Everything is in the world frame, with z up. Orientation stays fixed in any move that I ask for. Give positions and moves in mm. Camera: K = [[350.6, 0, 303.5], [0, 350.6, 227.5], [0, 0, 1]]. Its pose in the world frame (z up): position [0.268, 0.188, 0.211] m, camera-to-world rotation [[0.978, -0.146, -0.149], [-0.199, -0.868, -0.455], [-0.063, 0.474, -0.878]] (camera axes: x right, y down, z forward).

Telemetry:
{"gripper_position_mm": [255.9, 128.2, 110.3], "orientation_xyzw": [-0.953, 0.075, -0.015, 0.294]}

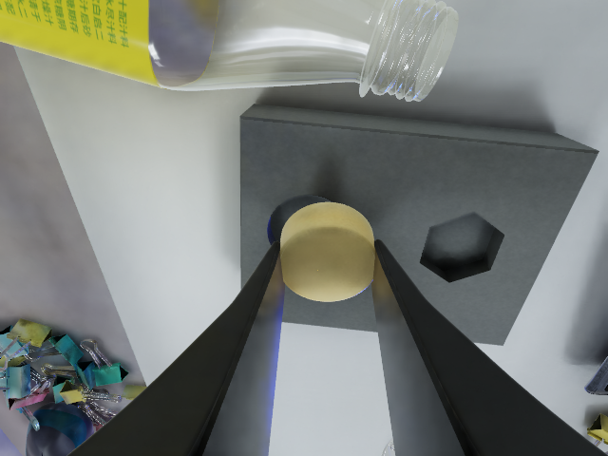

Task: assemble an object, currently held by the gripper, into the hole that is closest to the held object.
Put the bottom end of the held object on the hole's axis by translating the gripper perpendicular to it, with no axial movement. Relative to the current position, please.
[-8.3, -5.0, 0.0]
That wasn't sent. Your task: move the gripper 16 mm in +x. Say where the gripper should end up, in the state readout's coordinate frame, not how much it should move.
[271.9, 128.2, 110.3]
